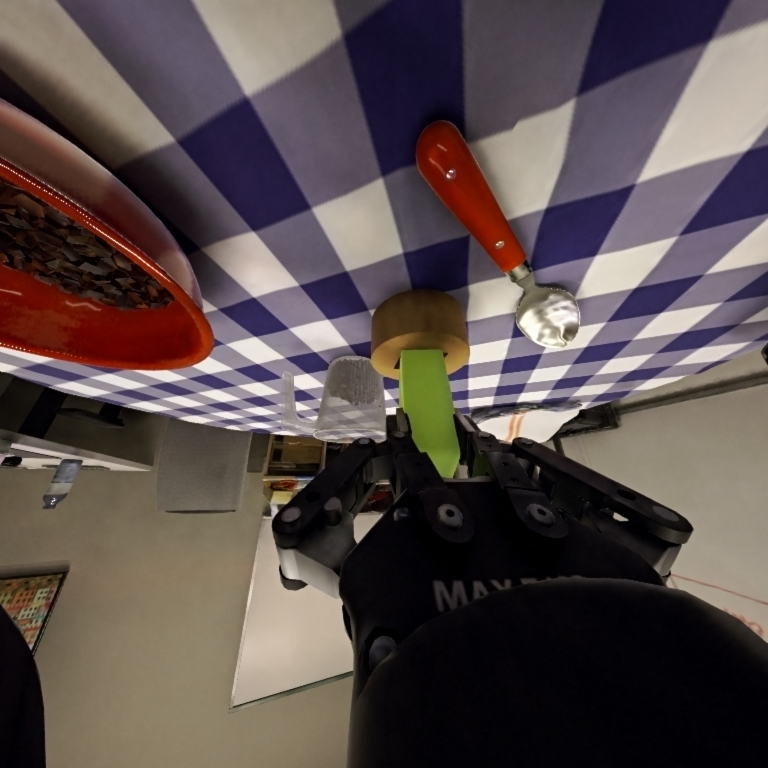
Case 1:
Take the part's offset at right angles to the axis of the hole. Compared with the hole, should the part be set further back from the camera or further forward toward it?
Further back

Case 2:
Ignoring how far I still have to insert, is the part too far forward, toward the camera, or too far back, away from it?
It's too far forward.

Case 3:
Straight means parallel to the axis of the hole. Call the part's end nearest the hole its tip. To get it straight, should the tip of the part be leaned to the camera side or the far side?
Lean it 11° to the camera side.

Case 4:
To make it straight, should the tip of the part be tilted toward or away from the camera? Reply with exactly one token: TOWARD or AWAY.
TOWARD

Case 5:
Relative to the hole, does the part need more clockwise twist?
Yes.

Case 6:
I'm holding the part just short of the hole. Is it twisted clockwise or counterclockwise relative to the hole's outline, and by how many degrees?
Counterclockwise, 11 degrees.

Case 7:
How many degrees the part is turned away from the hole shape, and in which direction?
11° counterclockwise

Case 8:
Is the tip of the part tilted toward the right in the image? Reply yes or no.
no

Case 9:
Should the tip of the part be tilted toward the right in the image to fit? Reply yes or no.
yes

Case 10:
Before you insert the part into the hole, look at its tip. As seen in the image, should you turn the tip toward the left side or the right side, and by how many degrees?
The right side, 2 degrees
